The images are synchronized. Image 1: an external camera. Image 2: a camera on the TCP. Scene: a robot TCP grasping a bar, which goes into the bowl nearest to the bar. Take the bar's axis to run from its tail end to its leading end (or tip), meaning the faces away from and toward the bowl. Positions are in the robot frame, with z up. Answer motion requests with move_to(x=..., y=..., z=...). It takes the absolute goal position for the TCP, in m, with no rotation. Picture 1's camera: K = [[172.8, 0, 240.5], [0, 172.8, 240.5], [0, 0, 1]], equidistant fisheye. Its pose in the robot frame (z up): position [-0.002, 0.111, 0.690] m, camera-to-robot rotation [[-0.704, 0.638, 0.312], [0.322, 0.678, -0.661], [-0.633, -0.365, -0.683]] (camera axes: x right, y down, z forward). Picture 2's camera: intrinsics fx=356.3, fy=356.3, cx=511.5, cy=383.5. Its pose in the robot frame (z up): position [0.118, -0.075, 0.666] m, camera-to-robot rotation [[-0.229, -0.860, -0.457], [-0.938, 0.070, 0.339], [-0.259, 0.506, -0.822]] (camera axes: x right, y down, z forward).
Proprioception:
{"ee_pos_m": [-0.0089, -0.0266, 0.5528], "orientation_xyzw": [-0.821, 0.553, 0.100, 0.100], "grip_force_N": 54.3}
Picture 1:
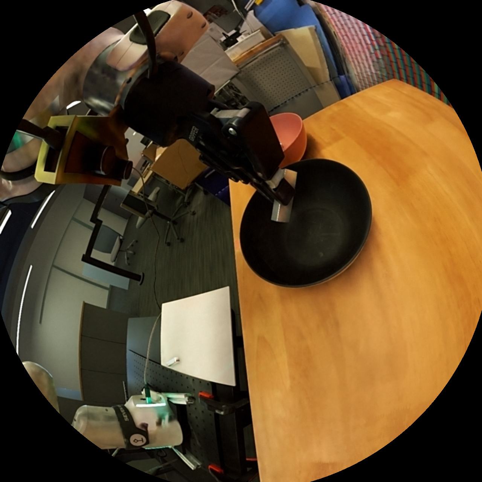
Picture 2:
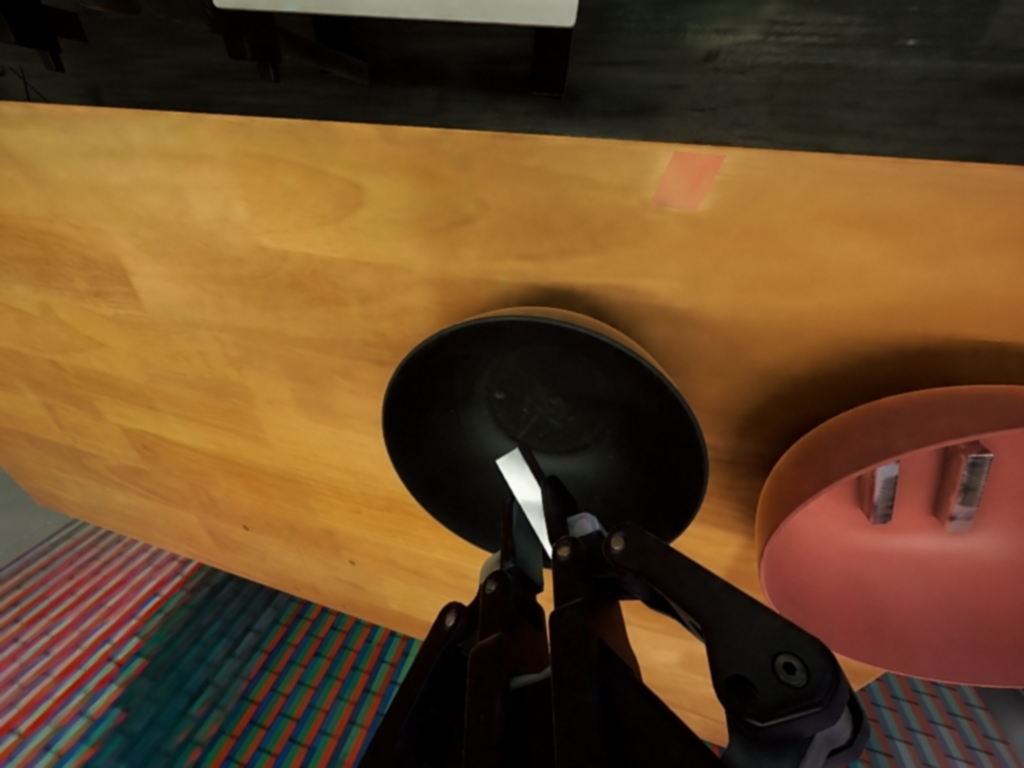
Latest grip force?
54.3 N
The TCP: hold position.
move_to(x=-0.0089, y=-0.0266, z=0.5528)
